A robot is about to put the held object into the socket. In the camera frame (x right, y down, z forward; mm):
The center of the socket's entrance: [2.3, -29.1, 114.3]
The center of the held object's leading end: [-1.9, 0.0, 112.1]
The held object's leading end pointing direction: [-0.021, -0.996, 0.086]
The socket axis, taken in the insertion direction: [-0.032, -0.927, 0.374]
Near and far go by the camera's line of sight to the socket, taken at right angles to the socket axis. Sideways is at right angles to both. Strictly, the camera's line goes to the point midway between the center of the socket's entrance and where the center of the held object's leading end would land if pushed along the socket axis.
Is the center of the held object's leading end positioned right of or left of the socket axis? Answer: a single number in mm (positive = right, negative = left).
-5.2
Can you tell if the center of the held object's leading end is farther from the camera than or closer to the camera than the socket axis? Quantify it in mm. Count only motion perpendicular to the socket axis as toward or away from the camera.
farther, 8.8 mm
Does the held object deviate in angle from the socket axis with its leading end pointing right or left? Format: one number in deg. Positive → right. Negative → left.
1
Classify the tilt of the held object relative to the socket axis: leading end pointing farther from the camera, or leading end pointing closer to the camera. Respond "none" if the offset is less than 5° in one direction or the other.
closer
